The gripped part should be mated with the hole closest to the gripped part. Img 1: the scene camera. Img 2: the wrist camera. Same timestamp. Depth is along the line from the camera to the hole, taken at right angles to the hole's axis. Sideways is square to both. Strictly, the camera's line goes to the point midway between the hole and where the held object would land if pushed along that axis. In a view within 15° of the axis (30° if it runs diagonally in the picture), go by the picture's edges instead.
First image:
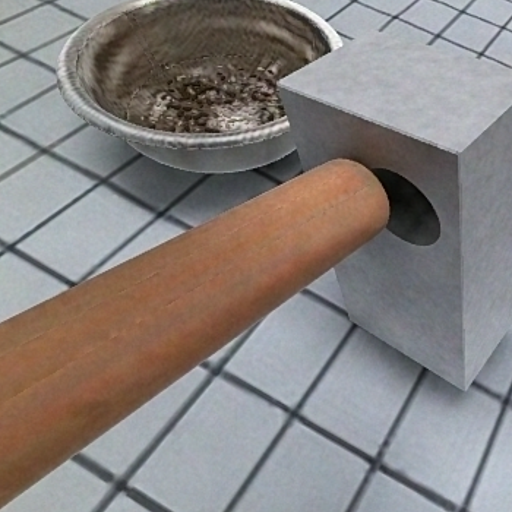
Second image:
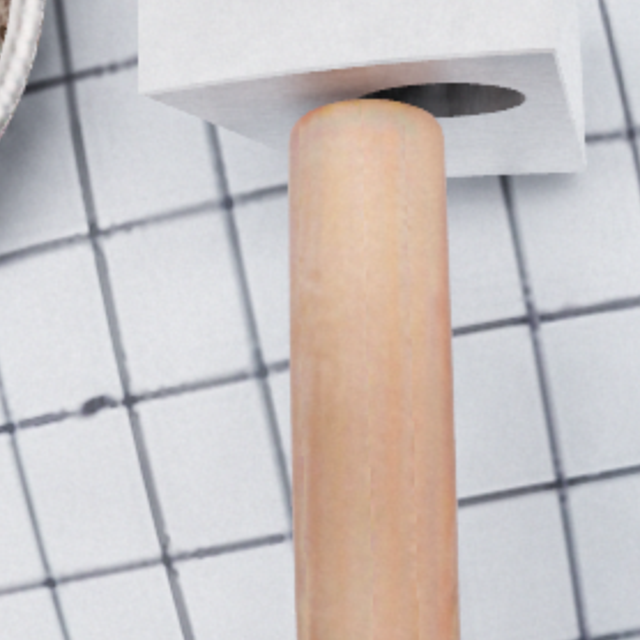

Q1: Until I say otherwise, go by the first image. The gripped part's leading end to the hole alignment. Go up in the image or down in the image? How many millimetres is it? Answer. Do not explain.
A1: 11.1 mm down

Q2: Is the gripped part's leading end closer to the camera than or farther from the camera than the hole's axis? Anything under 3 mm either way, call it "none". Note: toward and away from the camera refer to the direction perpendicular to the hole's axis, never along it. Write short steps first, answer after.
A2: The first image: leading end at (358, 194), hole at (399, 208)
The second image: leading end at (365, 122), hole at (439, 101)
Let g be the gap along the axis, d the offset away from the first image's camera, and s the offset downward in the first image
s ≈ -11.1 mm
In the first image it looks 6.1 mm out along the axis: 0.85 g + 0.53 d + 0.02 s = 6.1
In the second image it looks -13.2 mm across the axis (right is positive): -0.5 d + 0.87 s = -13.2
Solving: g = 3.0 mm, d = 7.1 mm
Final answer: farther

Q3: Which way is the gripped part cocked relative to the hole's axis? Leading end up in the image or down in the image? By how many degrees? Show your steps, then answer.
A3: Leading end at (358, 194)
50 mm back along its center line: (215, 281)
If it were straight, that would be at (221, 308)
The difference has a component of 23.0 px up in the image
At about 4.29 px/mm, that's 23.0 / 4.29 = 5.4 mm
Its tail end leans asin(5.4 / 50) = 6° that way, so its leading end points down in the image
Final answer: 6 degrees down

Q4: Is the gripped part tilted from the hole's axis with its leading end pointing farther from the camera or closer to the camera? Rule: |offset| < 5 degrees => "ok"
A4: farther
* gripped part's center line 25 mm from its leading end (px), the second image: (367, 254)
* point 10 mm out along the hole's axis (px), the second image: (441, 156)
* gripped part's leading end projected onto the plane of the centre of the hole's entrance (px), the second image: (364, 105)
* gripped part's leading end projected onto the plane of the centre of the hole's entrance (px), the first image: (365, 189)
